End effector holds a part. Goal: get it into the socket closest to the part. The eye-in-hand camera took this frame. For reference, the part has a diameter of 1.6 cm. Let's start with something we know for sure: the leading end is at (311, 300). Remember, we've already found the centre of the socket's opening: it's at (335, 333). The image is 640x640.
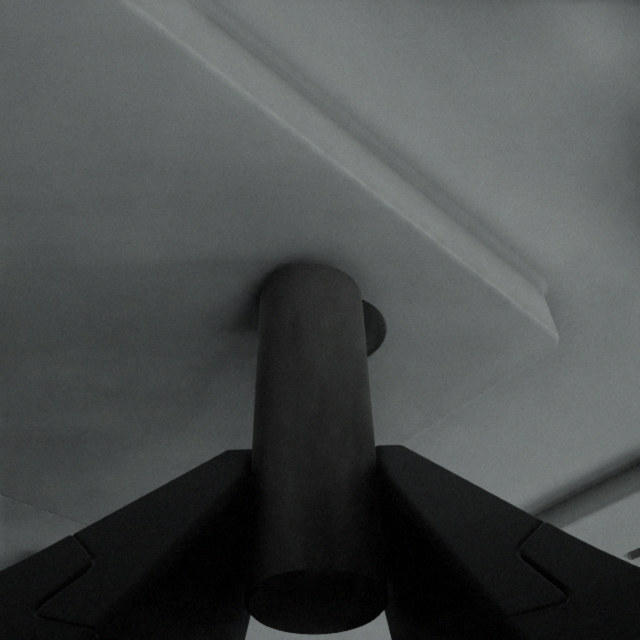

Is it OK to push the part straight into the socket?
Not yet. Move the part 4 mm to the right and 9 mm away from the viewer. Then push it straight in.
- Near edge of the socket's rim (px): (334, 296)
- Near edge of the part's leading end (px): (308, 261)
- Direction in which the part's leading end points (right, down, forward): [-0.02, -0.71, 0.71]
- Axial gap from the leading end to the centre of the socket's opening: 2 mm
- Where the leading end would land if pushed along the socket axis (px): (310, 293)
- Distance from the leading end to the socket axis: 10 mm
